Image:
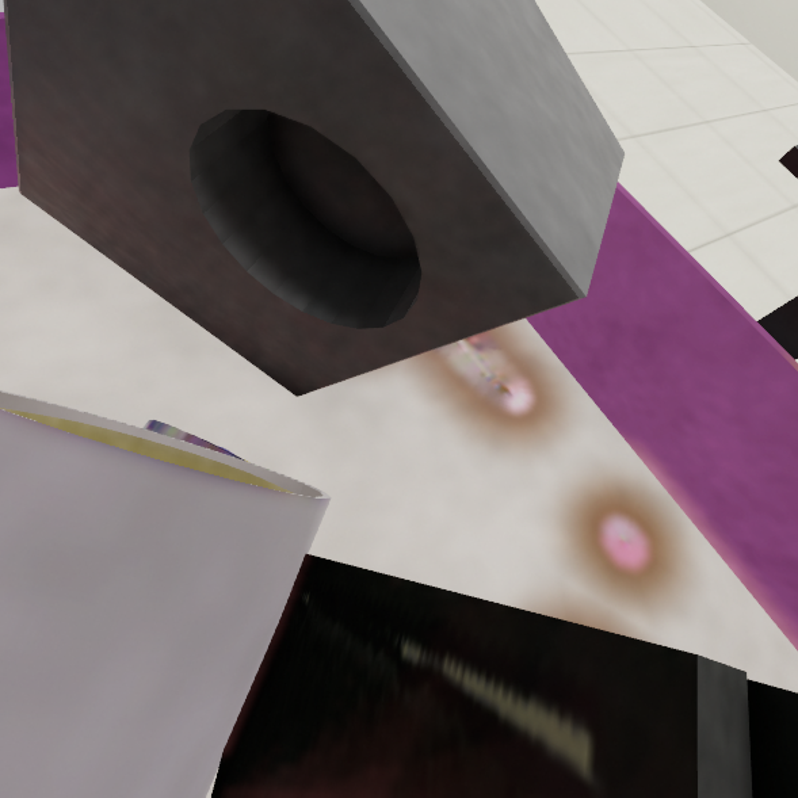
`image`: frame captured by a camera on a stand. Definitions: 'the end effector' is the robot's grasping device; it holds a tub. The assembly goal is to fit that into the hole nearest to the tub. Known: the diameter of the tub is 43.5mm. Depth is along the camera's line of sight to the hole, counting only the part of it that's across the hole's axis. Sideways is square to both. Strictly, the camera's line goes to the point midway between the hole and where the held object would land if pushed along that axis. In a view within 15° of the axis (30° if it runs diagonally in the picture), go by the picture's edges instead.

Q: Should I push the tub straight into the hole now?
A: No. Tilt the tub's back end 13° left and 12° to the near side, pivoting on its leading end. Shift the tub 3.8 mm left and 8.7 mm to the far side. Then slide it straight in.
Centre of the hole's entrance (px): (305, 241)
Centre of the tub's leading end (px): (170, 445)
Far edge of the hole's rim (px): (268, 289)
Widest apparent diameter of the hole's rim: 279 px
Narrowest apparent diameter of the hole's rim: 157 px
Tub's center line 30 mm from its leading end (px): (46, 702)
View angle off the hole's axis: 54°
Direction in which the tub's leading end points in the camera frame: [0.30, -0.91, 0.27]
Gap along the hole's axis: 46.0 mm
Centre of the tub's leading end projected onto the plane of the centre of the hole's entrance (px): (339, 233)
